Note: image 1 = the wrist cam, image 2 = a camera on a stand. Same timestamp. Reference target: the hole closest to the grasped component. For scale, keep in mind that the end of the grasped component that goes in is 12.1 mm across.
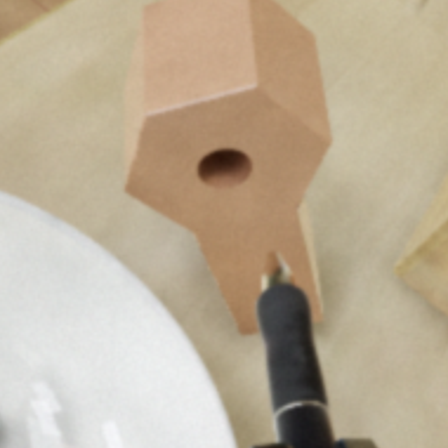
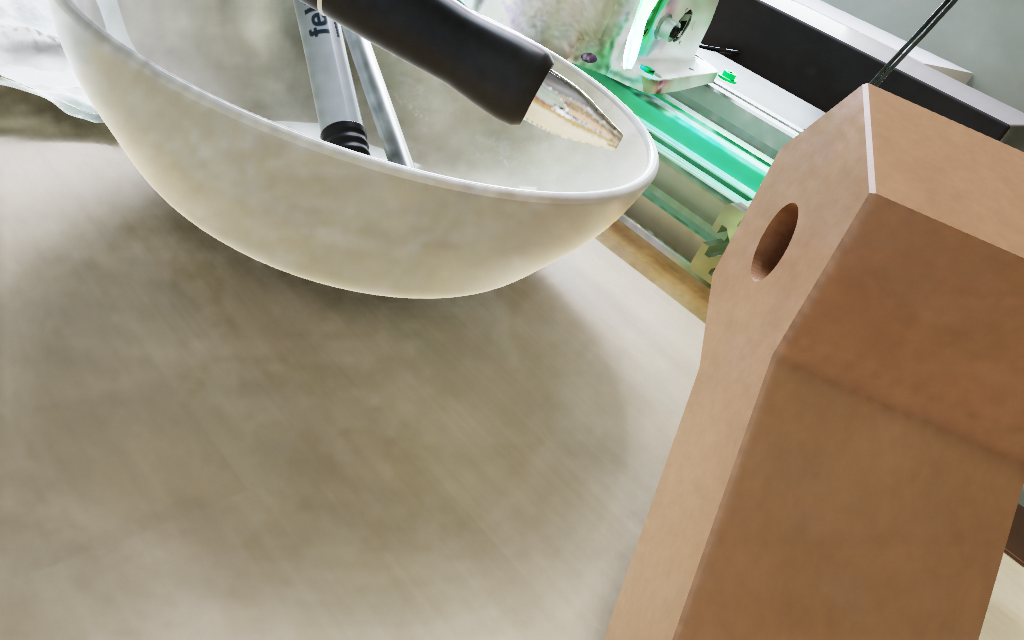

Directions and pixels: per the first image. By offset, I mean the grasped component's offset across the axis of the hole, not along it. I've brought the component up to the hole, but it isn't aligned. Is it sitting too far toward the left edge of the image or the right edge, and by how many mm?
The right edge, 9.7 mm

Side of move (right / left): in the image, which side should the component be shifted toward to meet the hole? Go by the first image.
Left

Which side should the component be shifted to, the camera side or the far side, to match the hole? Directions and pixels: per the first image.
The far side, 2.1 mm.

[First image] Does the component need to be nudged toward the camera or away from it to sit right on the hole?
Away from it

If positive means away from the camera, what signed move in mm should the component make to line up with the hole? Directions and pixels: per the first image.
+2.1 mm

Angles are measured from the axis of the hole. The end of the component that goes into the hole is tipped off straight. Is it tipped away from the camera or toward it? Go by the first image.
away

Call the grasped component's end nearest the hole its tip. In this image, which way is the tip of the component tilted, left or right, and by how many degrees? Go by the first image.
Left, 2 degrees
